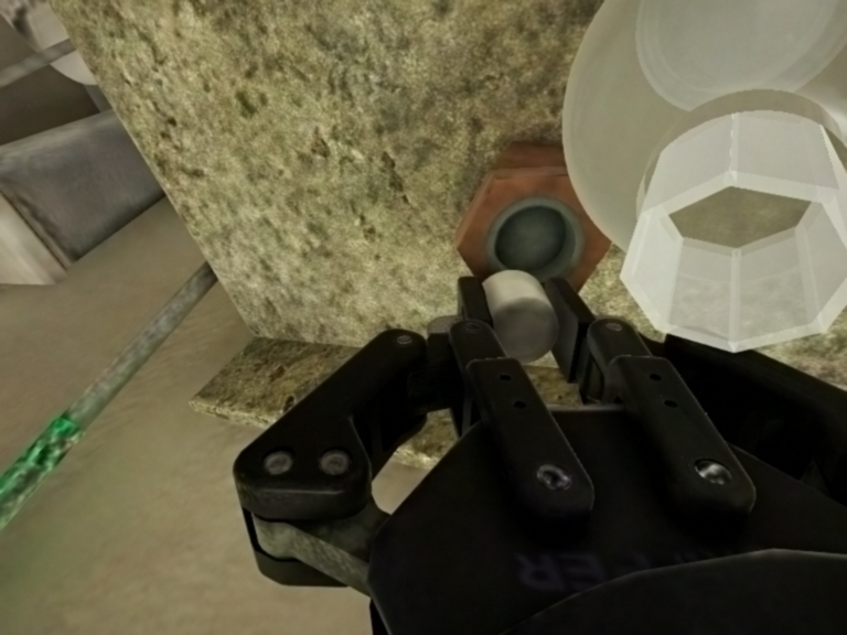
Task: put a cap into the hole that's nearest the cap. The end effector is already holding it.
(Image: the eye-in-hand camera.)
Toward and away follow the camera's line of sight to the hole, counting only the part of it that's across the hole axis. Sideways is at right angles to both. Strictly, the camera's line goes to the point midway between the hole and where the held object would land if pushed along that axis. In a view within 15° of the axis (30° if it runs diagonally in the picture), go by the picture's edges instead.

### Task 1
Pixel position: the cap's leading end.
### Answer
(509, 302)
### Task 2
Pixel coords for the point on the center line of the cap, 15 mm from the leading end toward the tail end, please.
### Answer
(515, 321)
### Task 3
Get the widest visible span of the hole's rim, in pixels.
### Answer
83
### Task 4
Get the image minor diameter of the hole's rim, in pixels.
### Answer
76
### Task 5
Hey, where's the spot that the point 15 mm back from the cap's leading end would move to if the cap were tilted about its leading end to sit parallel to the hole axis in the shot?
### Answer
(514, 319)
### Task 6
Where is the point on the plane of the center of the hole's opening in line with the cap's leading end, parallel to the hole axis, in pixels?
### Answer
(506, 294)
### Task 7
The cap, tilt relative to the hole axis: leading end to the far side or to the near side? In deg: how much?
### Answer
4° to the near side
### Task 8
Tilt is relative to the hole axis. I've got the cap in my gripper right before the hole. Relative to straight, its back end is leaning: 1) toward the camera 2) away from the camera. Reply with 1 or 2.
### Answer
2
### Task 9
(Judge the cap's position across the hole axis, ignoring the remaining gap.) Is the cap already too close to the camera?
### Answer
No
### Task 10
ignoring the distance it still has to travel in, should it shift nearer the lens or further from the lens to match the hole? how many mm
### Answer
nearer the lens, 12 mm
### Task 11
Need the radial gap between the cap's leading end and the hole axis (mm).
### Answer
21
